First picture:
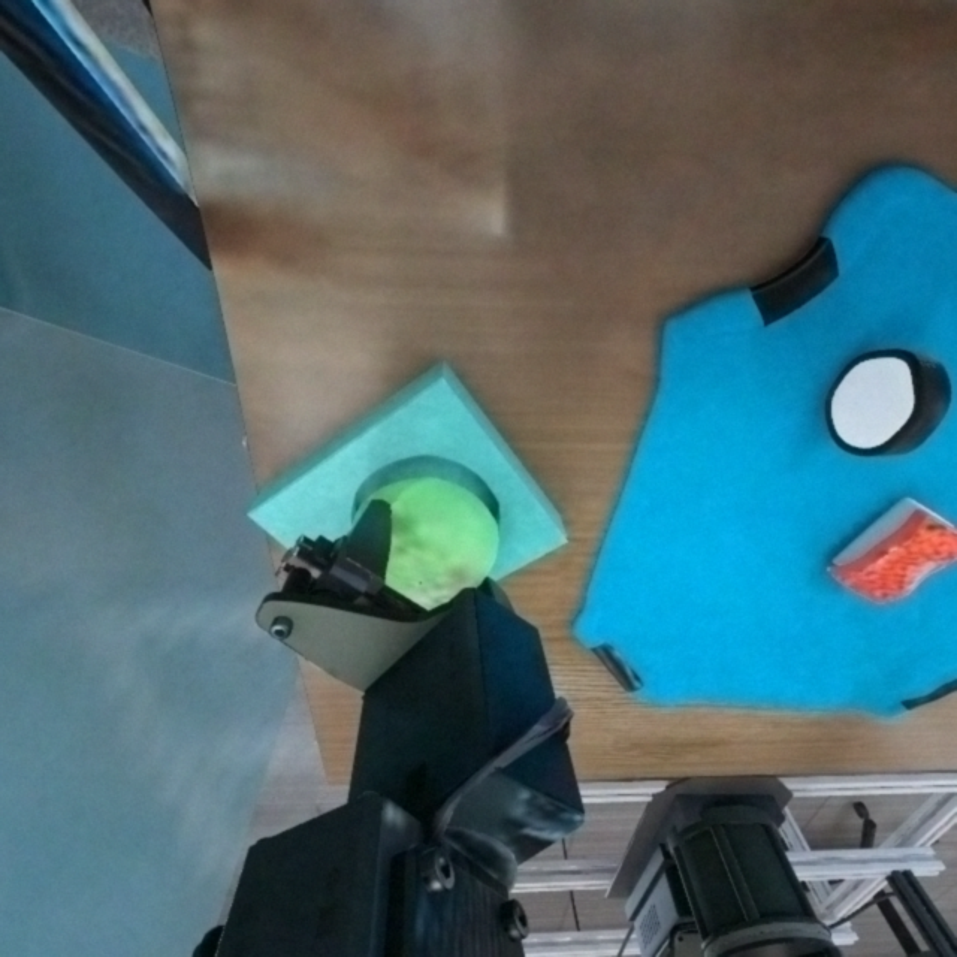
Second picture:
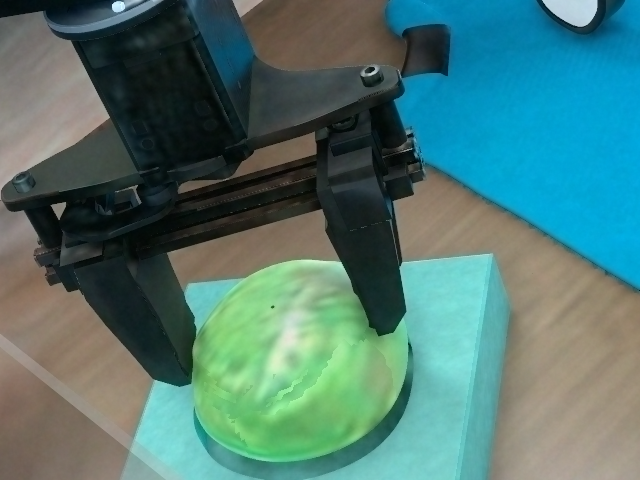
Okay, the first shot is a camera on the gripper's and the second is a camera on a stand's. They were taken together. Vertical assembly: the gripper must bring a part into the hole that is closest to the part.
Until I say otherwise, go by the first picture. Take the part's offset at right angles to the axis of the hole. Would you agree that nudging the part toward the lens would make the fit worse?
No
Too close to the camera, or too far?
Too far.
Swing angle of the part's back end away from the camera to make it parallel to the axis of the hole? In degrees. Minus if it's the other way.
0
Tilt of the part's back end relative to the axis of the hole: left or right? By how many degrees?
left, 1°
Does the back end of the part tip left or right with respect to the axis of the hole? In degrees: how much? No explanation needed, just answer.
left, 1°
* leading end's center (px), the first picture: (424, 538)
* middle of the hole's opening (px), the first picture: (425, 522)
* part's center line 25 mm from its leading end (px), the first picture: (419, 578)
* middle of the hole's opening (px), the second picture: (304, 385)
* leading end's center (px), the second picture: (304, 373)
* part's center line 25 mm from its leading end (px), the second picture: (272, 312)
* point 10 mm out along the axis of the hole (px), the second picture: (293, 361)
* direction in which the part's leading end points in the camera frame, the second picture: [0.33, 0.70, 0.63]
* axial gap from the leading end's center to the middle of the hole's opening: 7 mm
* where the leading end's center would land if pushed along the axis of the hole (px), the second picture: (313, 390)
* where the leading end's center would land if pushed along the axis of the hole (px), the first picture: (425, 529)
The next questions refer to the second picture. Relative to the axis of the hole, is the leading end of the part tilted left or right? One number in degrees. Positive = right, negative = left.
+1
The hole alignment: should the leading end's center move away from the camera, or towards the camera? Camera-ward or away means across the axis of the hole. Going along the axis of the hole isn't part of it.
away
